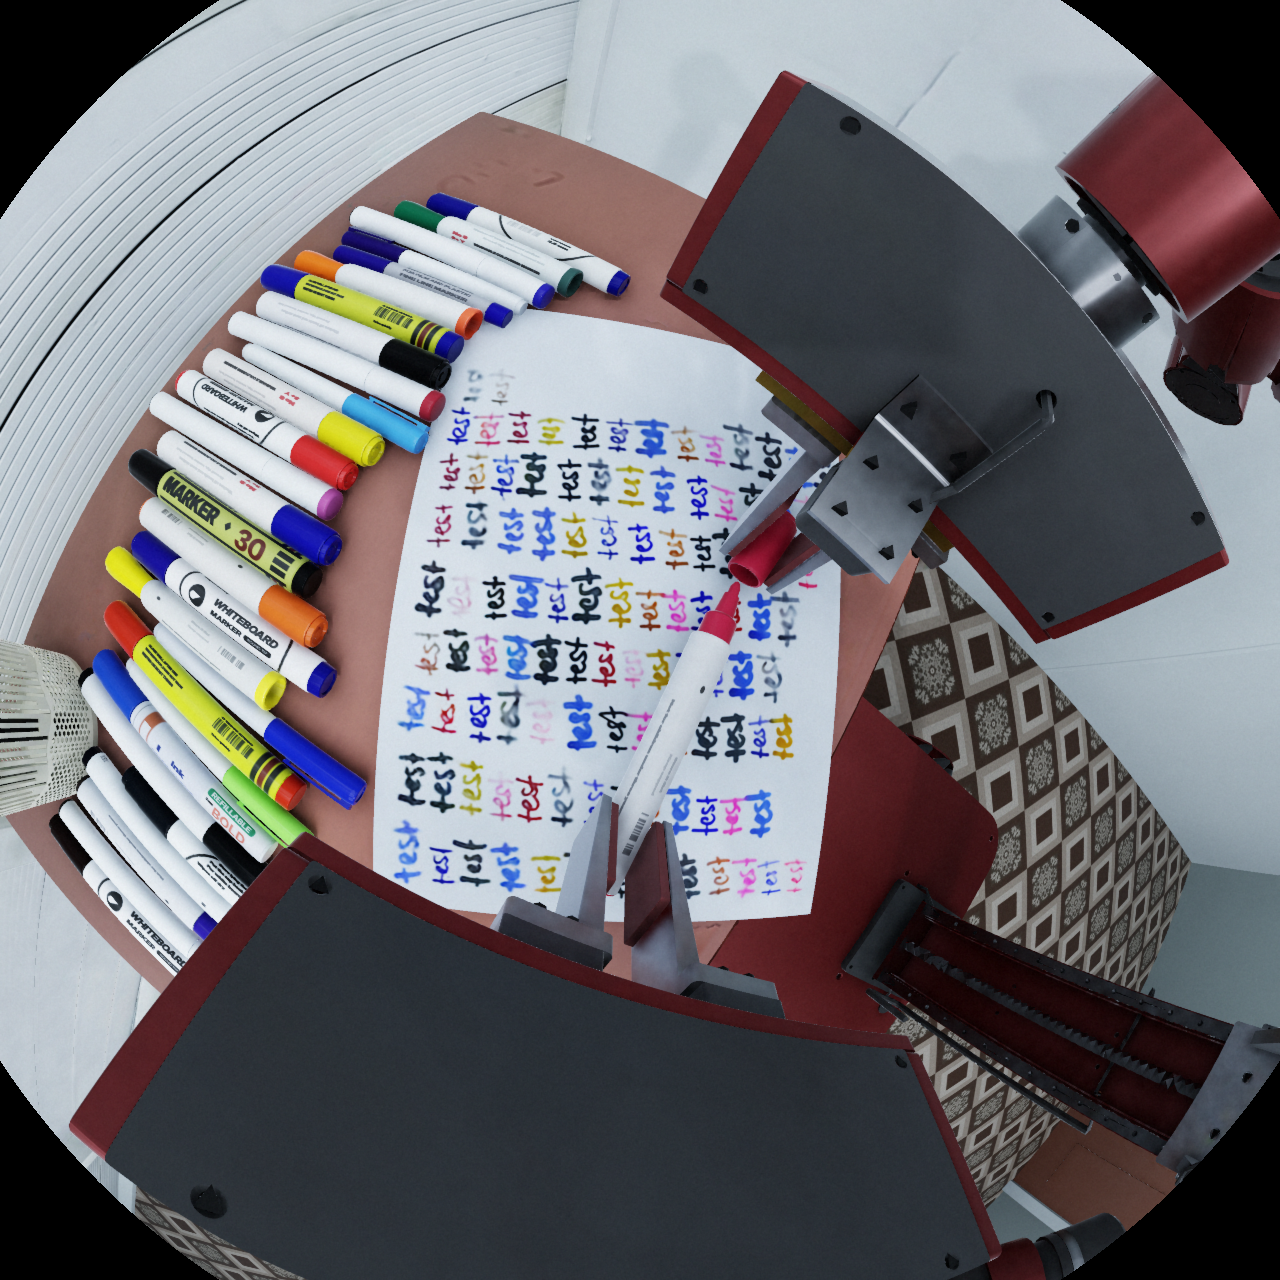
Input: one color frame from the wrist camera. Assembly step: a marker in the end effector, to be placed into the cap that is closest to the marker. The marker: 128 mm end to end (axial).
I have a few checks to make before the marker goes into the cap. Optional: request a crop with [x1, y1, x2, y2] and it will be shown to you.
[660, 520, 790, 650]
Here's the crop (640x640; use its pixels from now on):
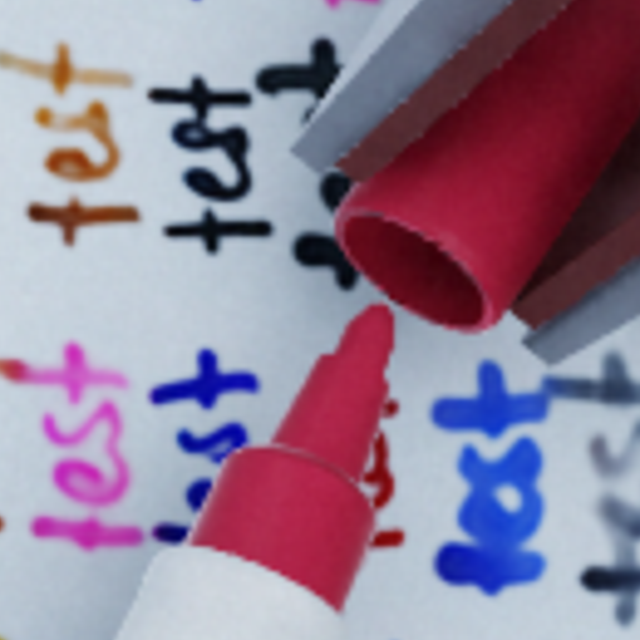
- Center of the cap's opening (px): (413, 271)
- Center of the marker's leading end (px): (385, 302)
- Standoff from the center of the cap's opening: 6 mm
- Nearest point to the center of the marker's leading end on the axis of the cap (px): (376, 324)
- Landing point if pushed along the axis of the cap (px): (422, 249)
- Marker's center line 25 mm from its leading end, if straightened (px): (212, 546)

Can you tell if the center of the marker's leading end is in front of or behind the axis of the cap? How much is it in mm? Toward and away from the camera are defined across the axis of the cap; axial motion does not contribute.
In front, 5 mm

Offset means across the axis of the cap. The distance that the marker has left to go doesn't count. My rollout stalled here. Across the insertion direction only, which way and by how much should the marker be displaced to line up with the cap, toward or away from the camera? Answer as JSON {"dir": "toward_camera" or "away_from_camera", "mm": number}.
{"dir": "away_from_camera", "mm": 5}

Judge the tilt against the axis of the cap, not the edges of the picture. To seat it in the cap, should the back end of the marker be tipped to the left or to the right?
left

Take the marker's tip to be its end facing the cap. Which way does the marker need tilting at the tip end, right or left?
Right
